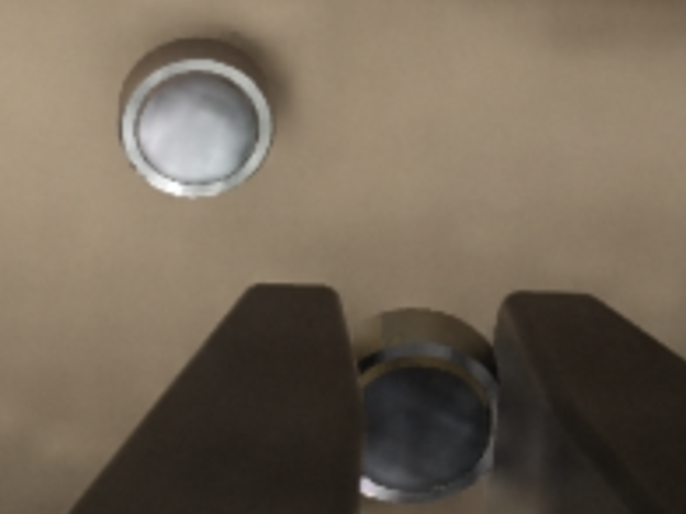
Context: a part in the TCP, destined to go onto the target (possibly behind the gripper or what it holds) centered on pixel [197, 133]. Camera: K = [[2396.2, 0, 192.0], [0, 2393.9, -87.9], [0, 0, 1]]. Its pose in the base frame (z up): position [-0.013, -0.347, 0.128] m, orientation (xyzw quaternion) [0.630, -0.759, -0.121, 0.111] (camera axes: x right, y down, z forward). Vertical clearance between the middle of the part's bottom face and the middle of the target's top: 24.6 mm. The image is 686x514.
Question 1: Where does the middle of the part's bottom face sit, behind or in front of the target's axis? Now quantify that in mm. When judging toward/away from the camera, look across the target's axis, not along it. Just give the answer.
2.9 mm behind
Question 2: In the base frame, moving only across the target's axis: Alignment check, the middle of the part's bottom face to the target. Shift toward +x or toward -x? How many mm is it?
3.4 mm +x
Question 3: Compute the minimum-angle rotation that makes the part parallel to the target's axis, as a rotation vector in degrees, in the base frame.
[0, 0, 0]
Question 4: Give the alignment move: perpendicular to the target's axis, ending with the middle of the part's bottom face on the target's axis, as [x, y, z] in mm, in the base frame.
[3.4, 8.7, 0.0]
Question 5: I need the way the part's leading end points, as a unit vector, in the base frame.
[0.00, -0.01, -1.00]
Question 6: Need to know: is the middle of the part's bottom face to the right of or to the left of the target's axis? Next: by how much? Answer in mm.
8.9 mm right
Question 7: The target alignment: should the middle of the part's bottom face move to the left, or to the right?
Left
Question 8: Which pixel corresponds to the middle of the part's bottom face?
[408, 389]
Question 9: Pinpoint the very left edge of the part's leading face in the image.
[312, 400]
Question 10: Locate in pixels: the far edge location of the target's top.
[206, 203]
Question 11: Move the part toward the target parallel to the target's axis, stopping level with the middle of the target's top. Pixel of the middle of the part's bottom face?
[363, 161]
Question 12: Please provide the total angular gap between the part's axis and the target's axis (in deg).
0
